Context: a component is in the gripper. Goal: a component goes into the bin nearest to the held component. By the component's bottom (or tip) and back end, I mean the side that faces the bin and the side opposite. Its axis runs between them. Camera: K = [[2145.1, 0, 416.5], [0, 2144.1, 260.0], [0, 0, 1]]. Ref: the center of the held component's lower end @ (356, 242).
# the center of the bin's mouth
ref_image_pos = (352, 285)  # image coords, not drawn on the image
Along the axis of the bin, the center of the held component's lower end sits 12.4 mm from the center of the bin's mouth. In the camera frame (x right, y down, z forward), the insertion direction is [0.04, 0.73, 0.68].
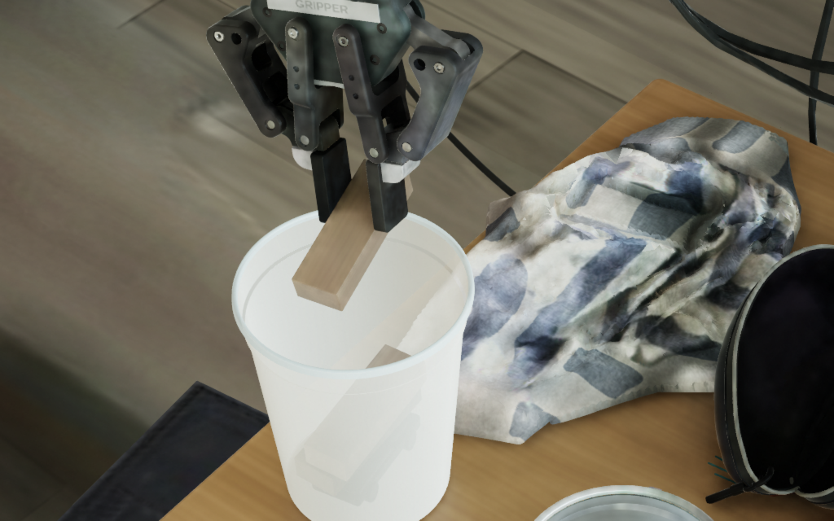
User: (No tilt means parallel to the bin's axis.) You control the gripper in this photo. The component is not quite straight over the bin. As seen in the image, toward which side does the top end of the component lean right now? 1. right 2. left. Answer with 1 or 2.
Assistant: 2
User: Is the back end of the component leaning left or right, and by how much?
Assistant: Left, 7°
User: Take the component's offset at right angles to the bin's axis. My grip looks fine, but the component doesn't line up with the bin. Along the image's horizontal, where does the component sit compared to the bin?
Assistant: To the right of it.
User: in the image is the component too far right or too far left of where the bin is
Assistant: too far right
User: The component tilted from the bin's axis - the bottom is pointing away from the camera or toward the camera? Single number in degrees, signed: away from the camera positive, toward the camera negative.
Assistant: 12
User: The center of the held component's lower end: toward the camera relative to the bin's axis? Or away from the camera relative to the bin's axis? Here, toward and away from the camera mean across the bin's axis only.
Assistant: Away
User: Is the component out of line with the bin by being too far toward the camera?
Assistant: No
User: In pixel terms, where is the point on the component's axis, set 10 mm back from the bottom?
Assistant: (352, 230)
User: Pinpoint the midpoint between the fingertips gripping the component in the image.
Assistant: (363, 218)
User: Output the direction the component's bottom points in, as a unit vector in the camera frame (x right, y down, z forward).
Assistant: [0.15, 0.56, 0.82]
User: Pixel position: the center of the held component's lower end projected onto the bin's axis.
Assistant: (351, 266)
